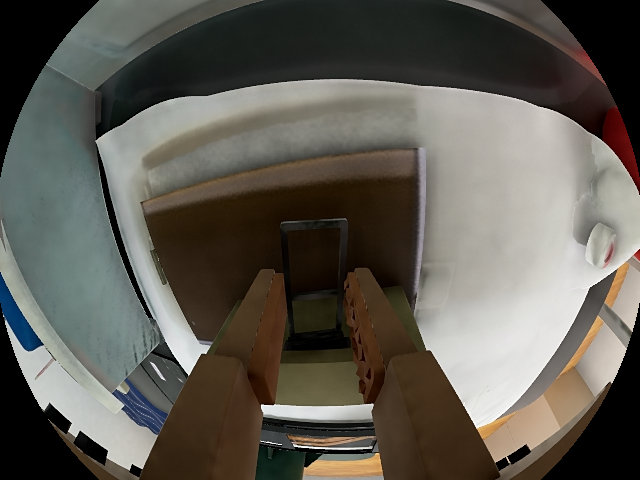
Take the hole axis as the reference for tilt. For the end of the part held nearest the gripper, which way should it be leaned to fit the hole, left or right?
left

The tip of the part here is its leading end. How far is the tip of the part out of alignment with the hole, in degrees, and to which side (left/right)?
9 degrees, left

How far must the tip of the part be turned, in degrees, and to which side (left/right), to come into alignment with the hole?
9 degrees, right

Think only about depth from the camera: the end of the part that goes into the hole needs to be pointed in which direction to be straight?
Toward the camera

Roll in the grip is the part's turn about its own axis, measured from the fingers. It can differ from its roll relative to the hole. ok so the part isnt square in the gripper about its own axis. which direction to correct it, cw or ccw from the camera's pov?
cw

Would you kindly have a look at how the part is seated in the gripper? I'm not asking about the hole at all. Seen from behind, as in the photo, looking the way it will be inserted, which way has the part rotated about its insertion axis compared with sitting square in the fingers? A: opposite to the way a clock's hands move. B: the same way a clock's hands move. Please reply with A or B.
A

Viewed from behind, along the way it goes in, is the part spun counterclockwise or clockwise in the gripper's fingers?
counterclockwise

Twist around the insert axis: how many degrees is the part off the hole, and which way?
15°, counterclockwise

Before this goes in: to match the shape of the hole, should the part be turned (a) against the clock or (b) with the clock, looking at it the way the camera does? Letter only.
b
